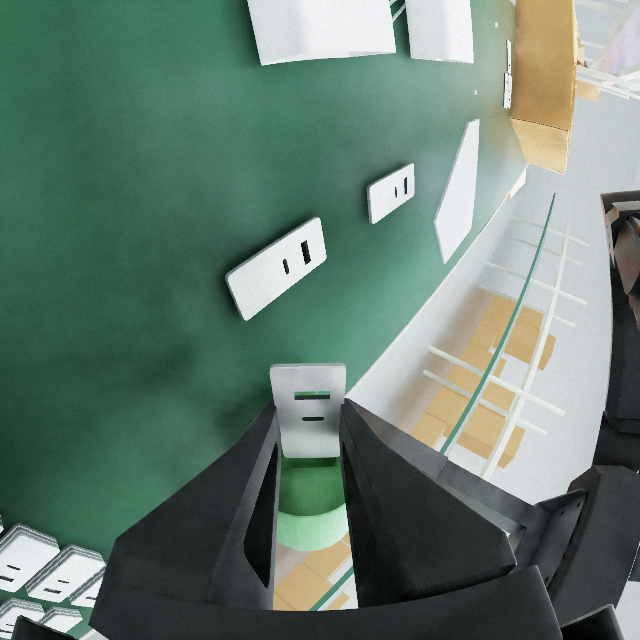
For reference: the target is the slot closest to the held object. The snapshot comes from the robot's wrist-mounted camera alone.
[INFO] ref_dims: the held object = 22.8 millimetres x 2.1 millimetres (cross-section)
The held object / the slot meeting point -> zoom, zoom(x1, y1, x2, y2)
zoom(220, 300, 400, 480)
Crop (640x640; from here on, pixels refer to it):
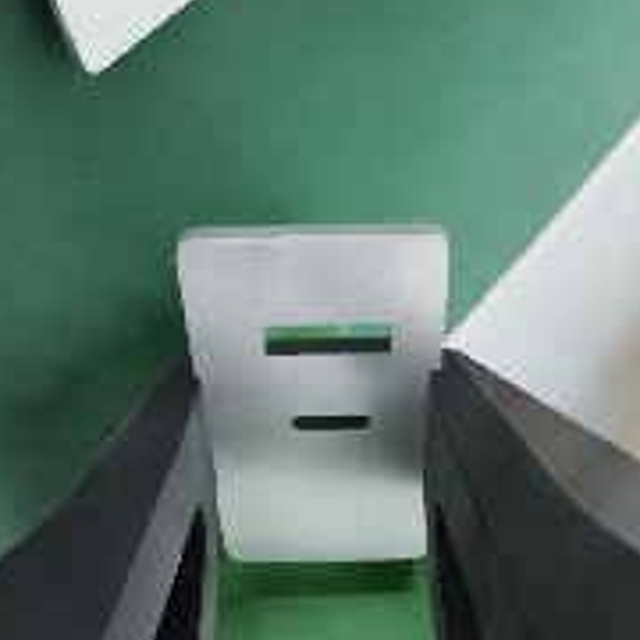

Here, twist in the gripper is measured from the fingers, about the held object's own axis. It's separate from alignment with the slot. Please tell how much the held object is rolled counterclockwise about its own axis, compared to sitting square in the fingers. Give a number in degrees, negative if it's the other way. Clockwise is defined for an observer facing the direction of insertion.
0

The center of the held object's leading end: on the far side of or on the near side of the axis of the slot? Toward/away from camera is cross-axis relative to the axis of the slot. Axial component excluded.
far side

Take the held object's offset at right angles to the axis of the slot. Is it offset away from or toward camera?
Away

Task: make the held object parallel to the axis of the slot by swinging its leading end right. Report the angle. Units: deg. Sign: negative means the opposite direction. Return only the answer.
-1

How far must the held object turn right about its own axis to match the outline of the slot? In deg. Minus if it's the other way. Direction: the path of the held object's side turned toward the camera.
1

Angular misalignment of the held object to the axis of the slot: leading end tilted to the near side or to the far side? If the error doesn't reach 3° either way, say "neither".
neither

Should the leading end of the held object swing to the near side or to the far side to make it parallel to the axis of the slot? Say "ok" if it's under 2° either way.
ok
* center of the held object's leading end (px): (327, 553)
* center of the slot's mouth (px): (303, 577)
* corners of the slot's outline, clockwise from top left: (192, 561), (412, 554), (416, 591), (190, 598)
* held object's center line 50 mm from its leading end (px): (311, 240)
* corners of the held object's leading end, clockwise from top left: (229, 547), (425, 542), (426, 558), (229, 562)
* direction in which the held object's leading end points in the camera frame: [0.01, 0.82, 0.57]
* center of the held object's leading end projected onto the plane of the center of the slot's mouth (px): (327, 565)
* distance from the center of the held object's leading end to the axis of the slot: 0.0033 m
